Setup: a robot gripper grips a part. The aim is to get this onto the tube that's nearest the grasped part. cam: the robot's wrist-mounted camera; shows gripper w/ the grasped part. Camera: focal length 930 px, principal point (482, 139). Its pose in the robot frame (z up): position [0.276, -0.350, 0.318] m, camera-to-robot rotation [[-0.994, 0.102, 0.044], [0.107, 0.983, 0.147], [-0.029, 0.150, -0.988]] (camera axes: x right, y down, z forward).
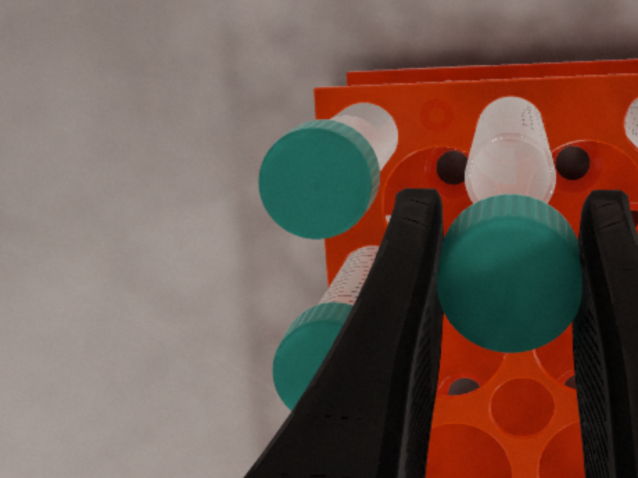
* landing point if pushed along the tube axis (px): (510, 216)
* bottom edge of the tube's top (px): (510, 222)

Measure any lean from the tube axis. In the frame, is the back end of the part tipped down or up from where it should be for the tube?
down

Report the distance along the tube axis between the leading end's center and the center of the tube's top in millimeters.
Can't tell exactly when looking along the axis: about 14 to 32 mm. A look from the side would help.

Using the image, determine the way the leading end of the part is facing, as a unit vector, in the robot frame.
[-0.02, -0.09, -1.00]
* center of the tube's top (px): (510, 177)

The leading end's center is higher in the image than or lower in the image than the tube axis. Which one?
lower

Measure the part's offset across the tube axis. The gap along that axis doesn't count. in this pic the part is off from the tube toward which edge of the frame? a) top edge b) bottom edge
b
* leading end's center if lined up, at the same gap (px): (510, 214)
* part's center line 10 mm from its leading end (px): (510, 286)

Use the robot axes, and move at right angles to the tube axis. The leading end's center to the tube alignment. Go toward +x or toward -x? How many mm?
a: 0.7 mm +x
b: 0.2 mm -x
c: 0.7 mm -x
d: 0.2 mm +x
c

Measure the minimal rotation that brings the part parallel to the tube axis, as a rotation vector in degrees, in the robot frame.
[5, -1, 0]

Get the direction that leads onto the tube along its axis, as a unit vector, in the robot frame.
[0.00, 0.00, -1.00]
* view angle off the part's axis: 21.3°
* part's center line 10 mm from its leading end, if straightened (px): (510, 279)
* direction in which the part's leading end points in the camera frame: [0.04, -0.24, 0.97]
